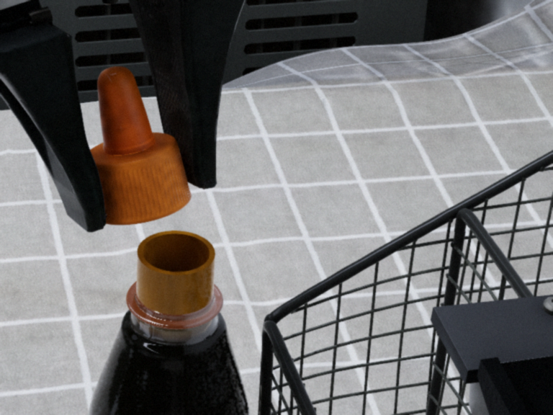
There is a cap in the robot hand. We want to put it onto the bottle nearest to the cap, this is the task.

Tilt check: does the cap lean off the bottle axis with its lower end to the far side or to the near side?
Near side
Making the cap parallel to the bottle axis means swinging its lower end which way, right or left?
Left
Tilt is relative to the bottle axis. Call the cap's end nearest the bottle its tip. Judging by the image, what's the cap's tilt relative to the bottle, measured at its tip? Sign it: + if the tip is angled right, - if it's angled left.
12°
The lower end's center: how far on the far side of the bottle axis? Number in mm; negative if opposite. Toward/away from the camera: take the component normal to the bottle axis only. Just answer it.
-0.2
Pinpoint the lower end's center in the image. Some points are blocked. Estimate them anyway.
(142, 206)
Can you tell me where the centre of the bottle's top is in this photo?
(176, 252)
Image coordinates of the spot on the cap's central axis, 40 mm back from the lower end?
(117, 86)
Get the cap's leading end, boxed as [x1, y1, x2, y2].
[92, 187, 191, 225]
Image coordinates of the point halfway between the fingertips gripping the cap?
(143, 198)
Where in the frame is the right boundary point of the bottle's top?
(215, 253)
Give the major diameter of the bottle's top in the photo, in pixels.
77 px
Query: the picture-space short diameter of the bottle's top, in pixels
44 px
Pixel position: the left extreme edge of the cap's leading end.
(92, 214)
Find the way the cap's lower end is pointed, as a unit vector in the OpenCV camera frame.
[0.17, 0.92, 0.34]
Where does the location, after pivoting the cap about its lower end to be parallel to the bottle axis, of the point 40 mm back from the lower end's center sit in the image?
(144, 96)
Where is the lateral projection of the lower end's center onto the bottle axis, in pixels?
(177, 206)
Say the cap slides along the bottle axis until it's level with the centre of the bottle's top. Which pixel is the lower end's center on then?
(141, 251)
